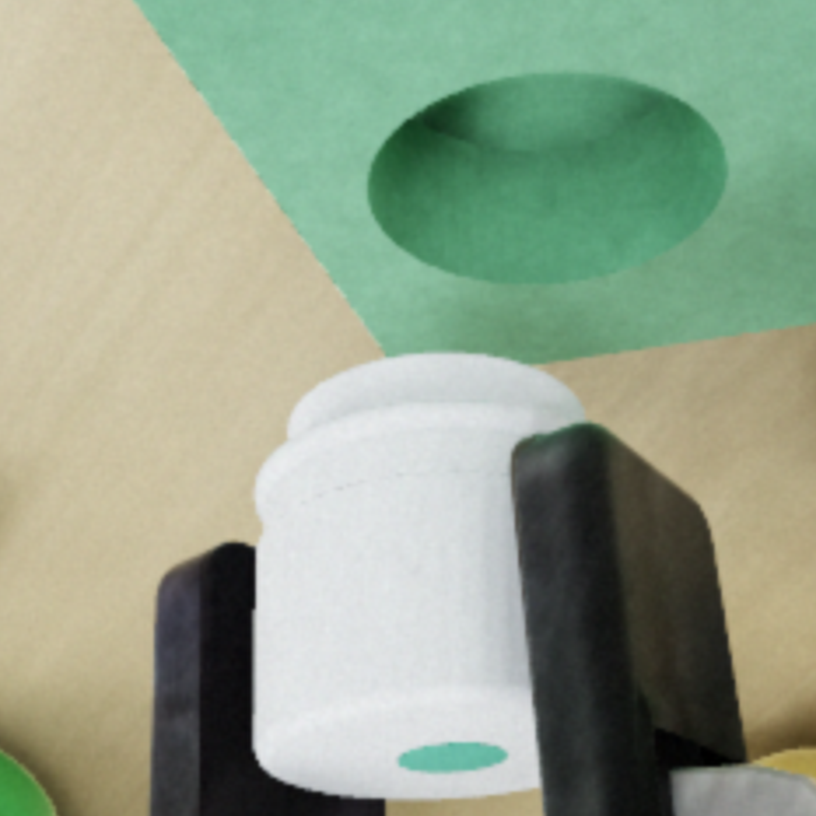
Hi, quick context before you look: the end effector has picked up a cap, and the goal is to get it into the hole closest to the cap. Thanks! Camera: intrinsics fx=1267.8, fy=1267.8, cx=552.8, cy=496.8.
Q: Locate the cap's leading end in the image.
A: (438, 431)

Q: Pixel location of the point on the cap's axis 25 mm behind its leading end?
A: (450, 711)

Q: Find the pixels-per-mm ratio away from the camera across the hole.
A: 6.2

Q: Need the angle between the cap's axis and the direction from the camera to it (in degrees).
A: 60.8 deg

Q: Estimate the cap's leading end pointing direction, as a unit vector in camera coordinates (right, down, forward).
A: [-0.08, -0.90, 0.44]

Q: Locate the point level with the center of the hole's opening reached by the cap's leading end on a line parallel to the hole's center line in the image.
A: (429, 194)

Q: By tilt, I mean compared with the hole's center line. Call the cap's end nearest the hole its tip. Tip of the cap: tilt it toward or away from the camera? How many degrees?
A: Toward, 5.1°

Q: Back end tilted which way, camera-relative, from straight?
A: Toward the camera.

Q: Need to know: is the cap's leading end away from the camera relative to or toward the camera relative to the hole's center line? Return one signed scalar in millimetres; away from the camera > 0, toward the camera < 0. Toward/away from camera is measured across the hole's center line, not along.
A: -1

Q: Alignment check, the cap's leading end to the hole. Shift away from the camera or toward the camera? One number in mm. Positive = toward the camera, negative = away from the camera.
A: -1
